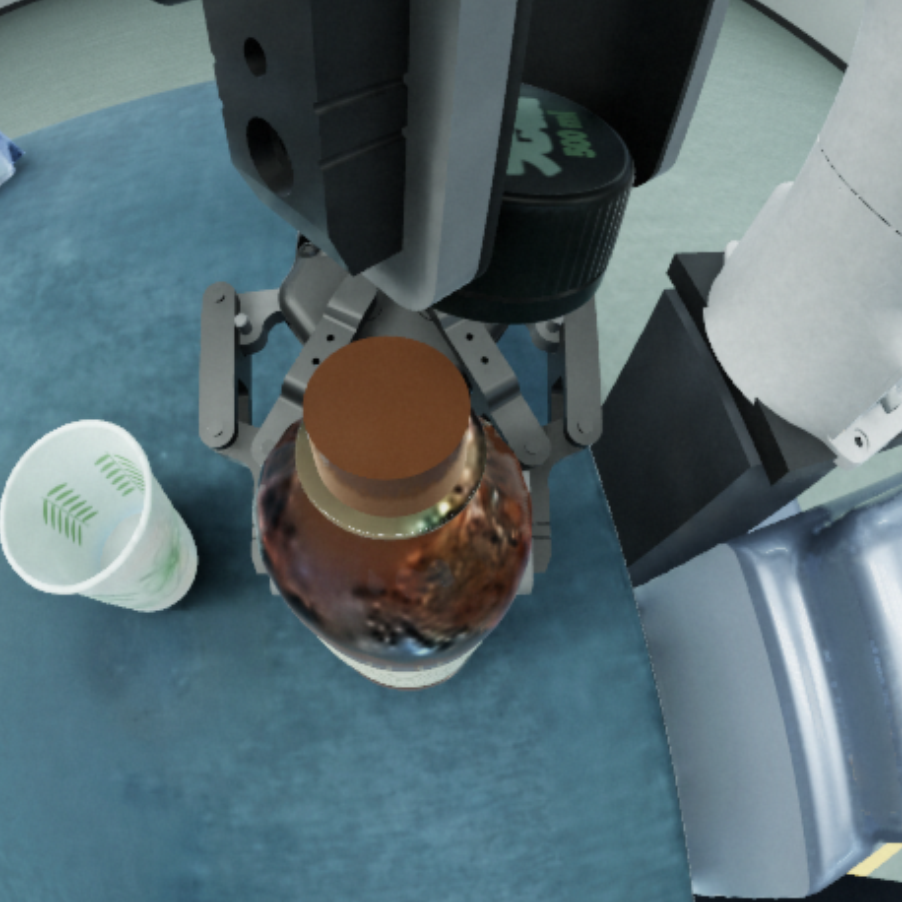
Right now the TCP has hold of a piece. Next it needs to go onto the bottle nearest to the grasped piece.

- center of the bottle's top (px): (386, 401)
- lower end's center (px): (485, 236)
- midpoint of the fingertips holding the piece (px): (510, 140)
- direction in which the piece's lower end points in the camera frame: [0.01, 0.55, 0.84]
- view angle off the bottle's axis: 32 degrees
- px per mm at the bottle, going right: 6.7
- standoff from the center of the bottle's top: 24.1 mm
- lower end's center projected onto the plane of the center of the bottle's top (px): (467, 352)
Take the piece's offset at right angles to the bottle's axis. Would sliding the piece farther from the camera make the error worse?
Yes
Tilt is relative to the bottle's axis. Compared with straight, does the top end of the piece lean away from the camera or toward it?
away
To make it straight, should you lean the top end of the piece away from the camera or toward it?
toward
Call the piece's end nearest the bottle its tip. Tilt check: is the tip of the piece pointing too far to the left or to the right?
left
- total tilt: 4 degrees
